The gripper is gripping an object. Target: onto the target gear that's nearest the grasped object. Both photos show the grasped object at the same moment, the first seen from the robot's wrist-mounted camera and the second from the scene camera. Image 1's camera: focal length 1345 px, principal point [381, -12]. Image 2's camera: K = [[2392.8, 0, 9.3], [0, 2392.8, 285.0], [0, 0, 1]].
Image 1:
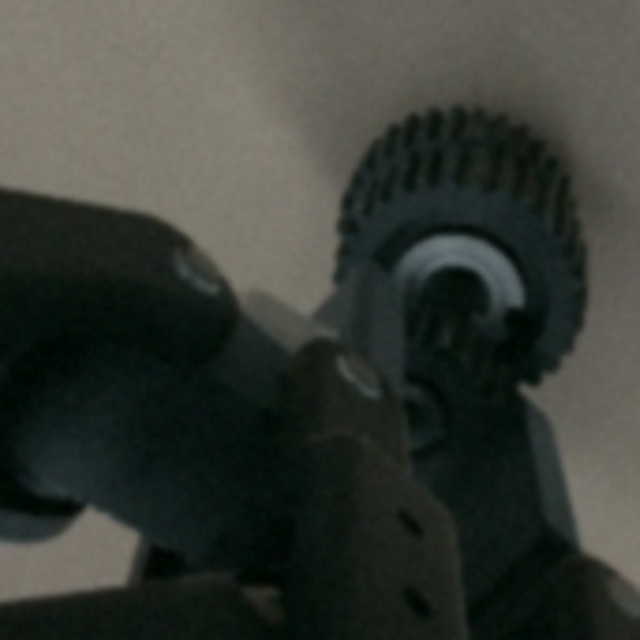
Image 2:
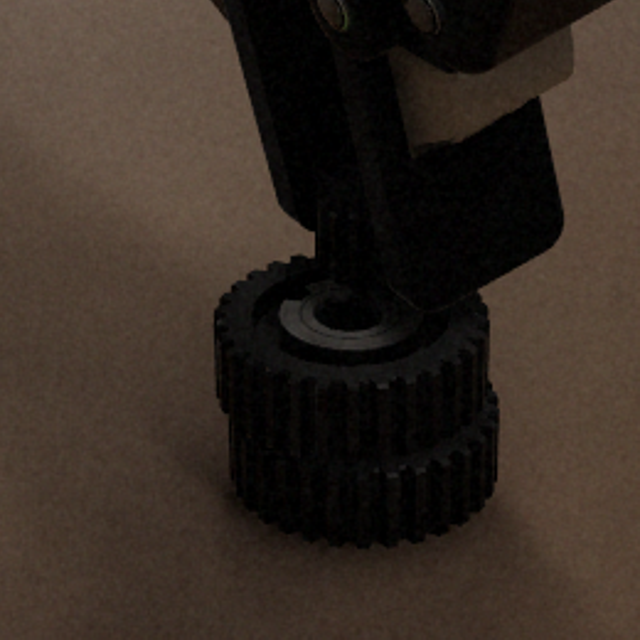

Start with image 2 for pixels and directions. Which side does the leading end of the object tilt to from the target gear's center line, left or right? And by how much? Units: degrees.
0°
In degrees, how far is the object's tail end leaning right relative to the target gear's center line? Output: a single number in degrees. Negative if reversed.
0
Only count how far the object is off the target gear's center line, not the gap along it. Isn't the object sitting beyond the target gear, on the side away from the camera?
Yes
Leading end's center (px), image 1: [418, 372]
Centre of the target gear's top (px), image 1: [457, 295]
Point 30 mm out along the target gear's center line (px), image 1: [423, 434]
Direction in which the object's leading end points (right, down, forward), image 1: [0.18, -0.28, 0.94]
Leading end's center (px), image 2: [408, 257]
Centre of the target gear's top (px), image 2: [350, 312]
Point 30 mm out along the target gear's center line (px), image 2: [348, 83]
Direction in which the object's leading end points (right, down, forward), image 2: [0.07, 0.87, 0.50]
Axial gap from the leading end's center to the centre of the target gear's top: 2.8 mm
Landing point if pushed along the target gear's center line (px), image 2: [408, 277]
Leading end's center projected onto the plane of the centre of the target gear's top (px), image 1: [421, 361]
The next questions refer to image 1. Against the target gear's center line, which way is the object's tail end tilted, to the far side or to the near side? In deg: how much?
0°
